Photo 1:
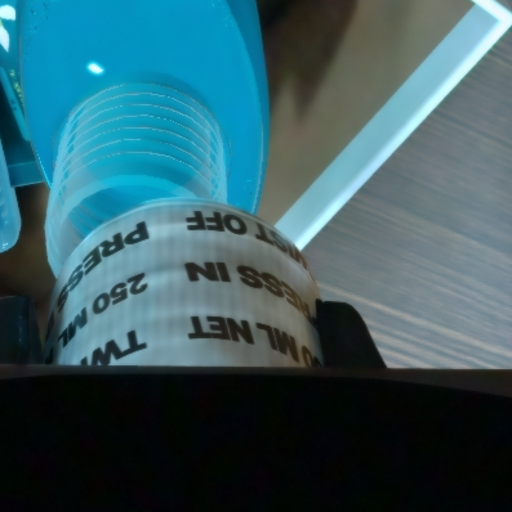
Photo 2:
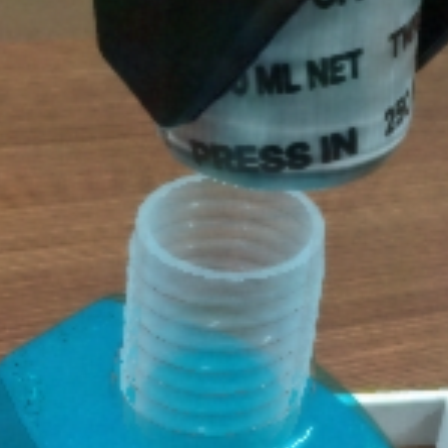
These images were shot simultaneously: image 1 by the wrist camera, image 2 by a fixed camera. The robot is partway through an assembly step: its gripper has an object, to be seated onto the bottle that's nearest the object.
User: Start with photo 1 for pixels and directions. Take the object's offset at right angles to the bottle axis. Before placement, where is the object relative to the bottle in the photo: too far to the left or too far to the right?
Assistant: It's too far to the right.
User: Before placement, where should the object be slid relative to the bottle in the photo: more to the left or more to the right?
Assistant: It should be slid more to the left.
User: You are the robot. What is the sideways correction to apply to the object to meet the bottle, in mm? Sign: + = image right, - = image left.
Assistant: -6.5 mm
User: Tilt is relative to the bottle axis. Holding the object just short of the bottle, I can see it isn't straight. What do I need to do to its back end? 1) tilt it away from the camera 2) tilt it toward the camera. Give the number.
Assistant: 1
